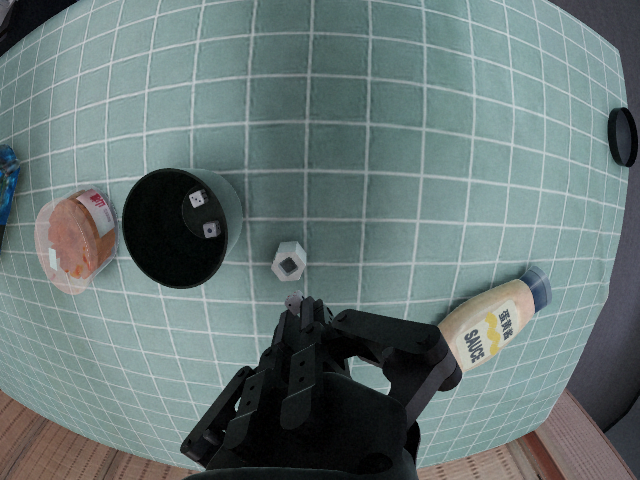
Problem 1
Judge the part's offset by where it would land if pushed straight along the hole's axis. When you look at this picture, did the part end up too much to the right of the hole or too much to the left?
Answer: right
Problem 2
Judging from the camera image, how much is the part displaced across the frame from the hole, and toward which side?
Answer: 9.4 mm toward the right
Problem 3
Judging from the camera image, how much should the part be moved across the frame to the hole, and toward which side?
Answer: 9.4 mm toward the left
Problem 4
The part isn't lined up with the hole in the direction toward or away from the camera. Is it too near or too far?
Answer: Too far
